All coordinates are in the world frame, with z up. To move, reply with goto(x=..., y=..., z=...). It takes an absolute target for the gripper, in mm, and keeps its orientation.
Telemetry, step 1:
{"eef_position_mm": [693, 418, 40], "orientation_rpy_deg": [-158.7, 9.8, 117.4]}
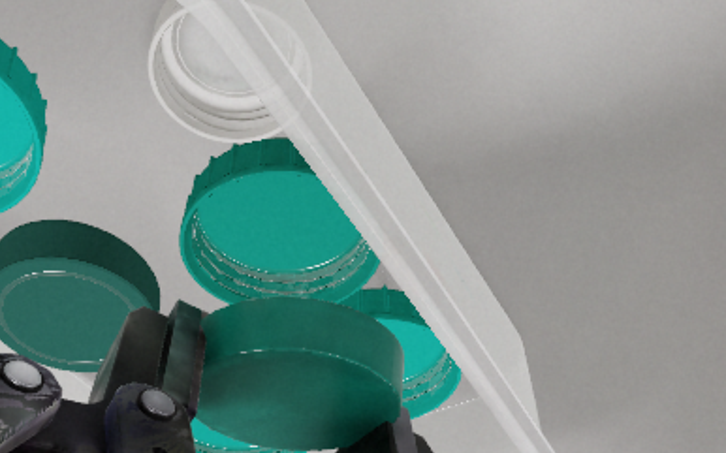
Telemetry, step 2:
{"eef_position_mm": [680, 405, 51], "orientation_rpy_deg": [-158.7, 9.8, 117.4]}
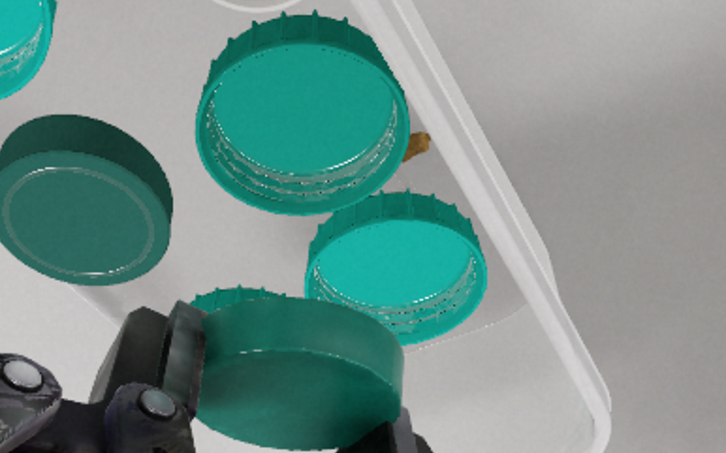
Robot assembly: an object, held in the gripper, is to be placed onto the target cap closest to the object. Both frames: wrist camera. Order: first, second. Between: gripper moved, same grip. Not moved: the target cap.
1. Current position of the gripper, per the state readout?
[680, 405, 51]
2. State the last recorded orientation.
[-158.7, 9.8, 117.4]
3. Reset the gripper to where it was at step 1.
goto(x=693, y=418, z=40)
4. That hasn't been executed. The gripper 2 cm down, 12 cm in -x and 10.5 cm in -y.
goto(x=560, y=300, z=31)
